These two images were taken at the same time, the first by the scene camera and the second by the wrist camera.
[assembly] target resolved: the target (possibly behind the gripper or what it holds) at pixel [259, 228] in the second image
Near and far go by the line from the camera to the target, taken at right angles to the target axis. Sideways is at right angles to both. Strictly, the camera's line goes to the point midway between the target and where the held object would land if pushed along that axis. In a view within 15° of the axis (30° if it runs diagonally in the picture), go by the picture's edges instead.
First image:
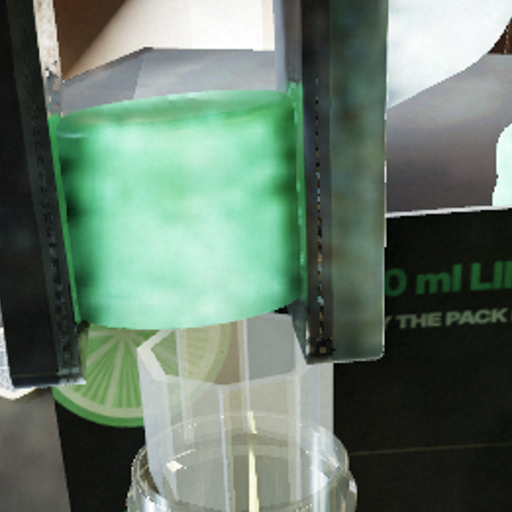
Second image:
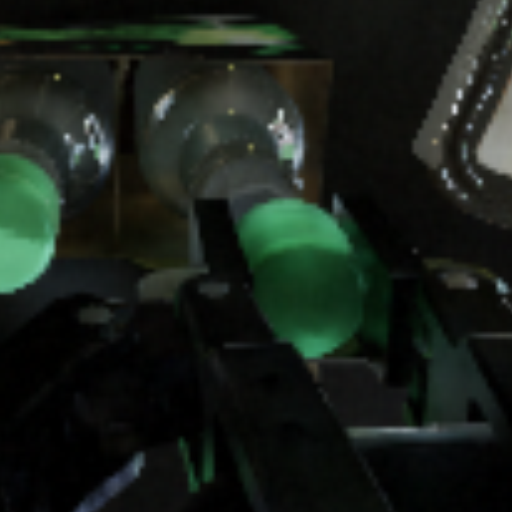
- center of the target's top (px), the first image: [233, 347]
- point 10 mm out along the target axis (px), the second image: [267, 246]
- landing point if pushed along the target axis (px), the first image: [192, 334]

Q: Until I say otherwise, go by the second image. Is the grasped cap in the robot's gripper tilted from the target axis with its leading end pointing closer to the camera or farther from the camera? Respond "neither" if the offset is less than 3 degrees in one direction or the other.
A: closer

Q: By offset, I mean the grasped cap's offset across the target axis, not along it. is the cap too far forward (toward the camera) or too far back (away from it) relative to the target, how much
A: too far back, 5.4 mm

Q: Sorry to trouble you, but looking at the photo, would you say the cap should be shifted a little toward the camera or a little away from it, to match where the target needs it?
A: toward
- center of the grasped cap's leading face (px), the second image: [282, 254]
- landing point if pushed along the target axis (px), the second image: [278, 246]
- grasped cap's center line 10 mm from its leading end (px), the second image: [293, 280]
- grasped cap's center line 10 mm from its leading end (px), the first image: [180, 196]
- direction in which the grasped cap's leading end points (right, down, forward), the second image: [-0.04, -0.36, 0.93]
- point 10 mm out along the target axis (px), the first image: [228, 254]
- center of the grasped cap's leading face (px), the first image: [189, 294]
